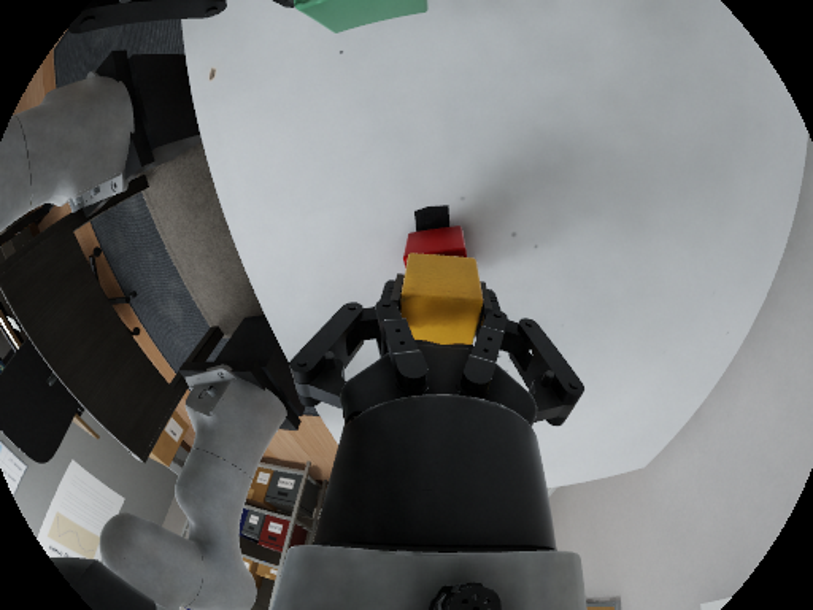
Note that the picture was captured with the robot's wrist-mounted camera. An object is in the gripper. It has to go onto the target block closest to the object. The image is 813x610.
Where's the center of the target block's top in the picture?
[438, 280]
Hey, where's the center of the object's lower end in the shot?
[439, 281]
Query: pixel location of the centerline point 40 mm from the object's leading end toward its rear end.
[439, 319]
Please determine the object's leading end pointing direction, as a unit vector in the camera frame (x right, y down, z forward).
[0.10, -0.65, 0.76]
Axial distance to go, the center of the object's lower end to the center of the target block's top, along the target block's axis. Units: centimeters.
0.77 cm
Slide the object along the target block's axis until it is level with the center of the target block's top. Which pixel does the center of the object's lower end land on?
[439, 276]
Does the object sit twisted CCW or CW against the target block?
It sits twisted 13° CW.
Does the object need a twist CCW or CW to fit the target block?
It needs a 13° twist CCW.
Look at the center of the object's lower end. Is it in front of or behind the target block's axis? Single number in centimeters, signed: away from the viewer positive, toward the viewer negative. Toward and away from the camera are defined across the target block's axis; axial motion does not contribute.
-0.36
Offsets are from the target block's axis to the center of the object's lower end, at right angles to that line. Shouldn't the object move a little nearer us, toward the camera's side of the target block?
No
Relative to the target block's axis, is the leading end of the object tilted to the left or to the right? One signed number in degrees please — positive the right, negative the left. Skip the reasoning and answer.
1
